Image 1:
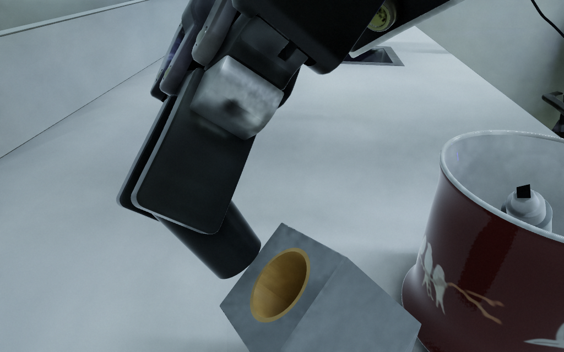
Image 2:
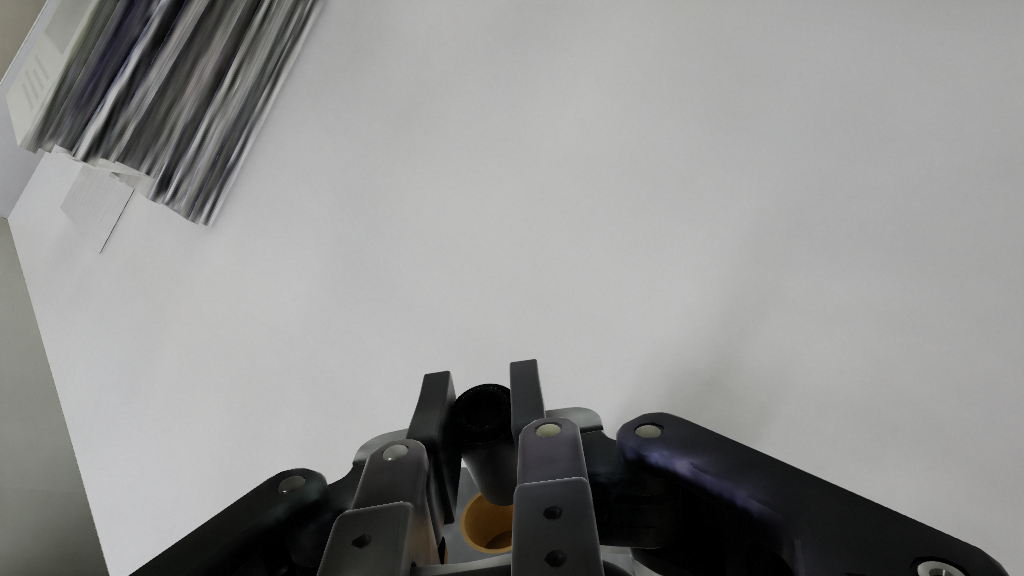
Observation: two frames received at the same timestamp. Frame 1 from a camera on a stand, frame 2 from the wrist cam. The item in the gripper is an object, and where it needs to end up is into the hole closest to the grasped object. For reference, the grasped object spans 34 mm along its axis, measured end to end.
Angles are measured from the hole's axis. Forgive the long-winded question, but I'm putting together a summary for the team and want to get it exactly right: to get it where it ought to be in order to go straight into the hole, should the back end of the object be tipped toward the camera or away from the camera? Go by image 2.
Away
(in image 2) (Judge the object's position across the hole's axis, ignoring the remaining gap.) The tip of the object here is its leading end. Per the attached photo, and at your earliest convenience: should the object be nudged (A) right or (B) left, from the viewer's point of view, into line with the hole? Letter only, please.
B
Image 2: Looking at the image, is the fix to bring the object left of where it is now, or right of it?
The fix is to bring it left.
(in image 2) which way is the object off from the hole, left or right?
right
